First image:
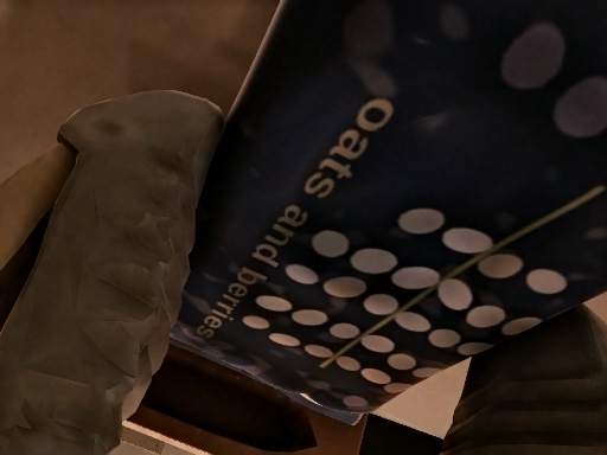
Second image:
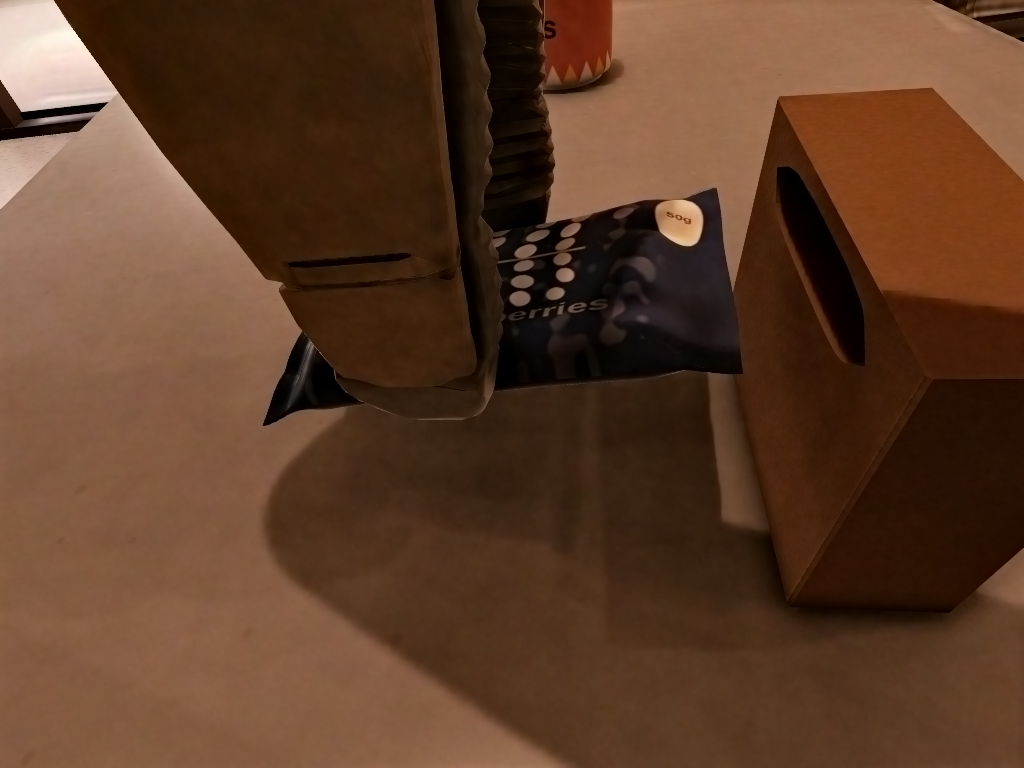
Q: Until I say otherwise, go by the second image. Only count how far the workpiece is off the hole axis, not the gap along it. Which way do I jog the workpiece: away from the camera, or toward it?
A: toward

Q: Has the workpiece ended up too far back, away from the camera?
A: Yes

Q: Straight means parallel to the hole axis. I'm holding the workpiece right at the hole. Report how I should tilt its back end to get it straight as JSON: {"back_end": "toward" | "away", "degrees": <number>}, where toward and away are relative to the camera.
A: {"back_end": "toward", "degrees": 11}

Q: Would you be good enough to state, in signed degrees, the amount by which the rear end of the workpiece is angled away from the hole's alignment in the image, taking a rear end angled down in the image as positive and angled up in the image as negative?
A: +7°

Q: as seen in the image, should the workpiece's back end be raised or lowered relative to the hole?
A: it should be raised.

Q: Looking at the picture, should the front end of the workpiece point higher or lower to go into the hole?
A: lower

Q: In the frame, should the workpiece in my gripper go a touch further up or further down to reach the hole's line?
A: up

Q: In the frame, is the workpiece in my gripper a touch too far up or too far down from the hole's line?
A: down
